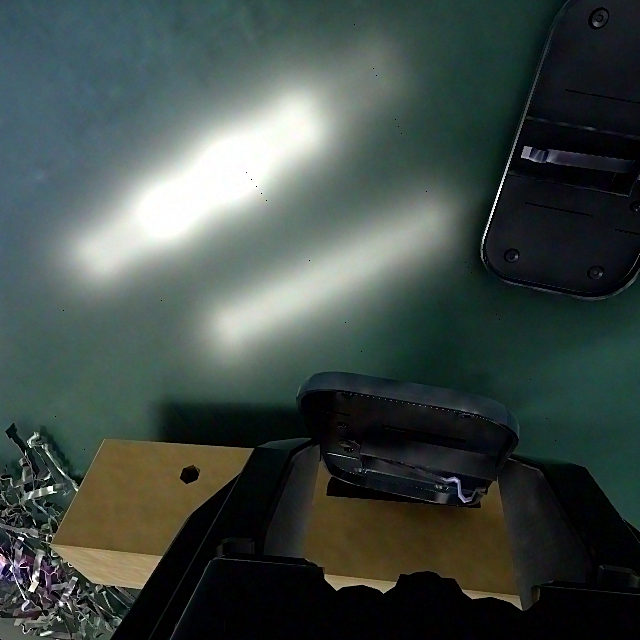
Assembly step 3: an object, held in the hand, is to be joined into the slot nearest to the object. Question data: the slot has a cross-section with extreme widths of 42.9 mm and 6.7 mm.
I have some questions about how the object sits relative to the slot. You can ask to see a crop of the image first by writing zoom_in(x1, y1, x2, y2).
zoom_in(220, 270, 560, 610)
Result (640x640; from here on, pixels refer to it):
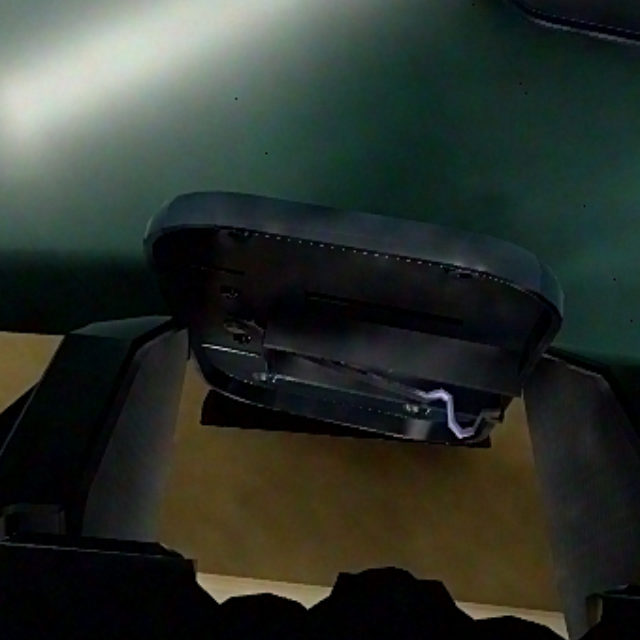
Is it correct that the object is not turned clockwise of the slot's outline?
No
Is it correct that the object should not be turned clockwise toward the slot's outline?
Yes
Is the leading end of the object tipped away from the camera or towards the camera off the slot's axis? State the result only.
away
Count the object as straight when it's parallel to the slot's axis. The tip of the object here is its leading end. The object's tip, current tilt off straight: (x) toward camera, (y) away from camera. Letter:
y
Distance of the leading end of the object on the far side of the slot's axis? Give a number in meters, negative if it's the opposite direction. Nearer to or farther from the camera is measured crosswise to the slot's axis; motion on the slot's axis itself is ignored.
0.0003
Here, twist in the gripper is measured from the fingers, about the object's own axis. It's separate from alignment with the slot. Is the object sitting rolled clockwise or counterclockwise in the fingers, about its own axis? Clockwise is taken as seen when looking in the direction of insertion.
clockwise
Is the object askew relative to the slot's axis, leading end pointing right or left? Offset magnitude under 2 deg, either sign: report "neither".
neither
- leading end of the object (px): (338, 410)
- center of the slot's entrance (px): (342, 415)
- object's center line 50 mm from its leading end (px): (343, 298)
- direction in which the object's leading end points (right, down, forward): [0.13, 0.52, 0.84]
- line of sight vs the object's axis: 13 deg
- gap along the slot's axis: 0.0012 m
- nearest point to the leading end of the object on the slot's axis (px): (342, 411)
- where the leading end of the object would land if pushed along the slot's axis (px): (338, 413)
